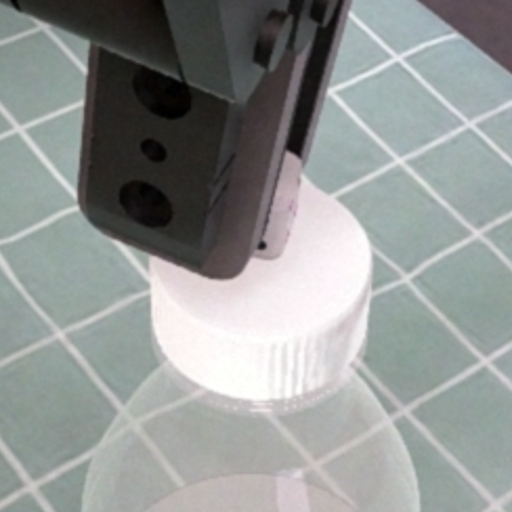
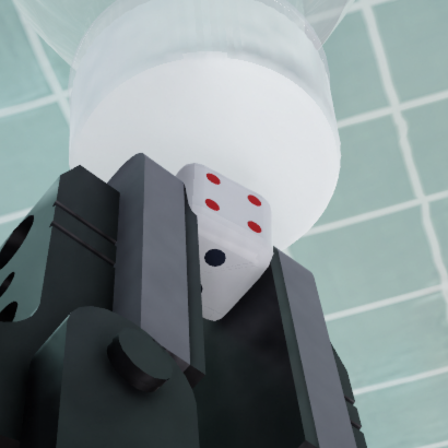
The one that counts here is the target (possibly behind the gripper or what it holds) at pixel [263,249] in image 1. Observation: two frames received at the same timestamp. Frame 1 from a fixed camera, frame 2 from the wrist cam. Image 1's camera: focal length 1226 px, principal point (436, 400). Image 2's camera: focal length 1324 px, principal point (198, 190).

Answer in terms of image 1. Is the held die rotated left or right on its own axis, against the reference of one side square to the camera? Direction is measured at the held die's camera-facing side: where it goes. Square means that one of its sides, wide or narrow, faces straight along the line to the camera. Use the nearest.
Left
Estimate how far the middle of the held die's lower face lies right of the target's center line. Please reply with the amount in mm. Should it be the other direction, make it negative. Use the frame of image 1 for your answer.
-2.2
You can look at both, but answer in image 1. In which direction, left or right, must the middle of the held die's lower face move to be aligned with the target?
Right
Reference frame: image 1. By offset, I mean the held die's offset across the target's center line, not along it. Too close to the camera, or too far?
Too close.
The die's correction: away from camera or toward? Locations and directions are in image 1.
Away from the camera.
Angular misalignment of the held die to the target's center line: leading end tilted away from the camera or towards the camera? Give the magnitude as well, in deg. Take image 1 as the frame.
Towards, 5°
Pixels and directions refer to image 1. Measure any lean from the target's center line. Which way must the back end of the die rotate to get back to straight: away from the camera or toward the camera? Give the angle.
Toward the camera, 5°
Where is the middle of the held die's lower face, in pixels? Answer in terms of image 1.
(246, 232)
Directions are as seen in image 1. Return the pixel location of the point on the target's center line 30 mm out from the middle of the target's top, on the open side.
(269, 74)
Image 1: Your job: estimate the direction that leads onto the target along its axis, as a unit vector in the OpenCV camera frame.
[-0.14, 0.57, 0.81]
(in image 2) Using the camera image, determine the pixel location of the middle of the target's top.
(206, 173)
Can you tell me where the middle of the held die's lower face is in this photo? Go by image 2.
(206, 212)
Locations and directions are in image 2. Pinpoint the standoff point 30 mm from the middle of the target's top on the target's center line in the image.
(221, 364)
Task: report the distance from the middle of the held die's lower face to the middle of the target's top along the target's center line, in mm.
3.9 mm
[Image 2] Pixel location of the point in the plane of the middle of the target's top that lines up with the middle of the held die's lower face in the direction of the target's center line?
(204, 190)
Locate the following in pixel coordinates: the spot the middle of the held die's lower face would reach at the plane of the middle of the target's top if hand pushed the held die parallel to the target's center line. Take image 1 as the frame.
(246, 252)
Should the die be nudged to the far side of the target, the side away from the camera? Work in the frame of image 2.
No
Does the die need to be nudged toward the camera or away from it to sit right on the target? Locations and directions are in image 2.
Toward it
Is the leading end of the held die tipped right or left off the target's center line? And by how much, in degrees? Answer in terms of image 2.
Right, 4°
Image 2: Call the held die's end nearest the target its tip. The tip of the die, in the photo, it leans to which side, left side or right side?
right
